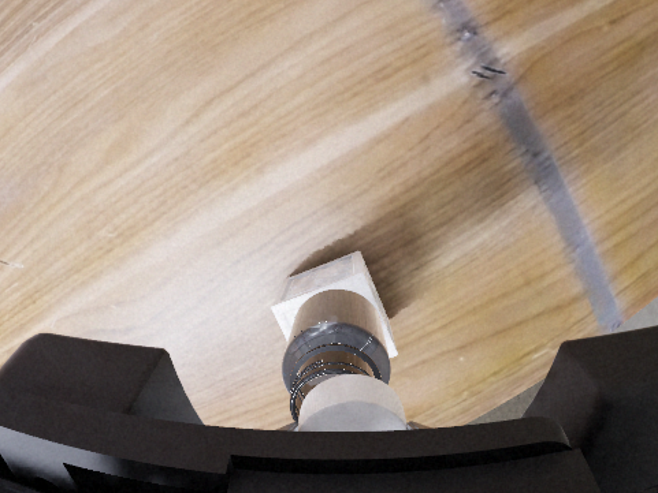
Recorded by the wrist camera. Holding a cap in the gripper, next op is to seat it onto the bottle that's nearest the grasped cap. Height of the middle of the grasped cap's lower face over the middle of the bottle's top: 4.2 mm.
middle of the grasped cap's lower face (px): (351, 418)
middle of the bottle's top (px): (334, 408)
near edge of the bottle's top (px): (334, 369)
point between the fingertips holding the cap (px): (349, 432)
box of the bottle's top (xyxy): [289, 369, 380, 443]
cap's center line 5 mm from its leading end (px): (352, 425)
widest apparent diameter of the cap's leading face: 104 px
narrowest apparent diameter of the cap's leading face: 83 px
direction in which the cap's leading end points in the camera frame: [0.01, -0.04, 1.00]
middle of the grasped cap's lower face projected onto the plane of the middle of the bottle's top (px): (351, 412)
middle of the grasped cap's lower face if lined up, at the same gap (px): (334, 414)

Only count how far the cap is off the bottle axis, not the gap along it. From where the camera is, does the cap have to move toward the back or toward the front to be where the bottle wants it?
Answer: front

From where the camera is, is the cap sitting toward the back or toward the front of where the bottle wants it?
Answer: back

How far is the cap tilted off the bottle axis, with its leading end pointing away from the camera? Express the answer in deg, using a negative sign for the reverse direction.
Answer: 1

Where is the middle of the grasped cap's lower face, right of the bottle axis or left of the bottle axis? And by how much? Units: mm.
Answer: right, 6.2 mm
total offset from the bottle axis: 6.3 mm
